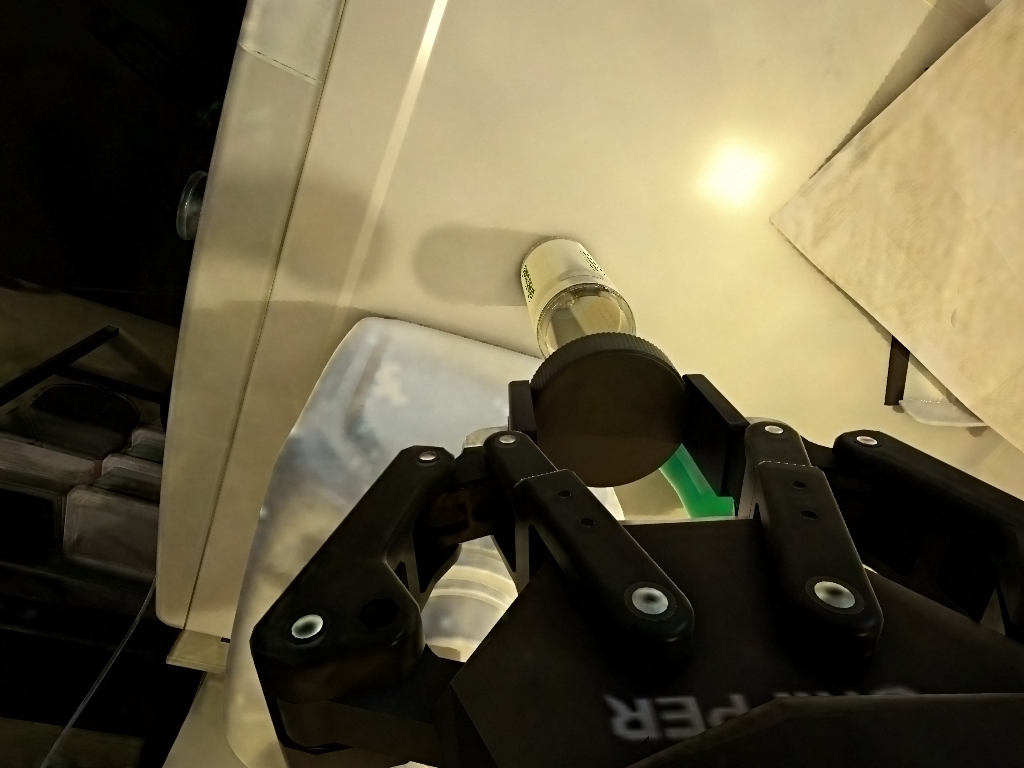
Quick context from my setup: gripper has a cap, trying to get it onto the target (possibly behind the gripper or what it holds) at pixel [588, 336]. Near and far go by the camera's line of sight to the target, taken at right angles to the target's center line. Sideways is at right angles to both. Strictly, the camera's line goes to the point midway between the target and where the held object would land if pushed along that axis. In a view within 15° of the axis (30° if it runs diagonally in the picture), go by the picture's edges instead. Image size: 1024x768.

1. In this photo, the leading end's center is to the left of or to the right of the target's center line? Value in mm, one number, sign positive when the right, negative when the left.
-5.8
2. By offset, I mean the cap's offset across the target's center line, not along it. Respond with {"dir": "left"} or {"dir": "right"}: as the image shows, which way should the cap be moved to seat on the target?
{"dir": "right"}
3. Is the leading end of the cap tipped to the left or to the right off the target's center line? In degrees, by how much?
1° right
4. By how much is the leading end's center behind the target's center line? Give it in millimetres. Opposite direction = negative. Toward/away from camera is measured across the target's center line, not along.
-10.2
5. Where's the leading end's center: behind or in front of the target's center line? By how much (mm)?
10.2 mm in front
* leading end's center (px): (602, 403)
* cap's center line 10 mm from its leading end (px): (608, 419)
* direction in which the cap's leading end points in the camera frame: [-0.05, -0.47, 0.88]
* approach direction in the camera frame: [-0.06, -0.46, 0.88]
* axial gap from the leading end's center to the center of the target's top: 72.9 mm
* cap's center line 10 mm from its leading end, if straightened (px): (608, 419)
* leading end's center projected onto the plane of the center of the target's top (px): (567, 323)
